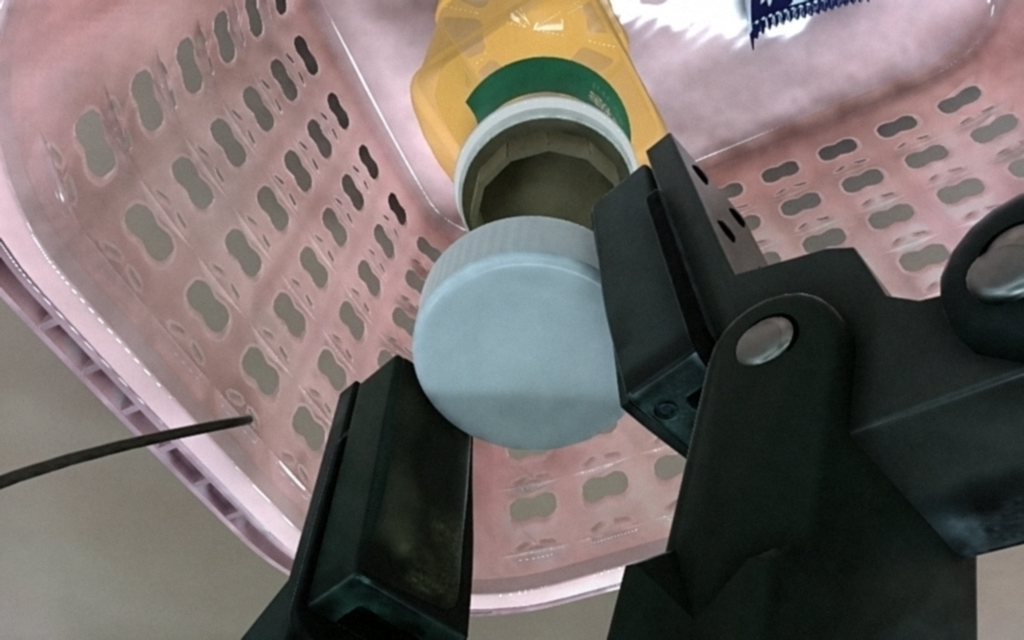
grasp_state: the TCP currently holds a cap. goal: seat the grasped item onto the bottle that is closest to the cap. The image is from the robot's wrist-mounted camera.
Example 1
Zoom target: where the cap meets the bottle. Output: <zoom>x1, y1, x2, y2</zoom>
<zoom>310, 0, 790, 480</zoom>
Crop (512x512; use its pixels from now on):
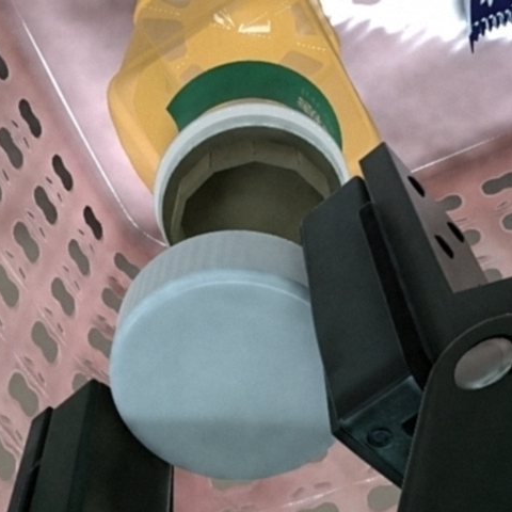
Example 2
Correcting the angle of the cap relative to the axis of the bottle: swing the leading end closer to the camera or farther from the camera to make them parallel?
closer
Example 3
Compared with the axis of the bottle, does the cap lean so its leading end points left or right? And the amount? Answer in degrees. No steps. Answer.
right, 3.5°
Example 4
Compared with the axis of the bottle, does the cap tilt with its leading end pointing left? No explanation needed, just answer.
no
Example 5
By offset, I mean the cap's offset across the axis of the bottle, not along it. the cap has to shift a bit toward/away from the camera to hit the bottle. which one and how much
away, 0.7 mm
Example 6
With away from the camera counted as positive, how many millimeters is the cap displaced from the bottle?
-0.7 mm
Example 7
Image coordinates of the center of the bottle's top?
(255, 234)
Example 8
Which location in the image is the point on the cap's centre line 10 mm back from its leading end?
(235, 375)
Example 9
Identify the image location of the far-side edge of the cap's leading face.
(245, 437)
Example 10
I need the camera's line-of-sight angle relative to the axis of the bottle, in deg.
27.7°
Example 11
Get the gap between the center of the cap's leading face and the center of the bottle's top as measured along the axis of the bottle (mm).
37.6 mm
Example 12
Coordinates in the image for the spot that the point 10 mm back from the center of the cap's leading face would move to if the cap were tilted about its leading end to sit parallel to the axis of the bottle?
(239, 379)
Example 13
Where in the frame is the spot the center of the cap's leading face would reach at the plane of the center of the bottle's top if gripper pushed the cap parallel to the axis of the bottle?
(232, 232)
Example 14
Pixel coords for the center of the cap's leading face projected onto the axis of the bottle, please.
(265, 342)
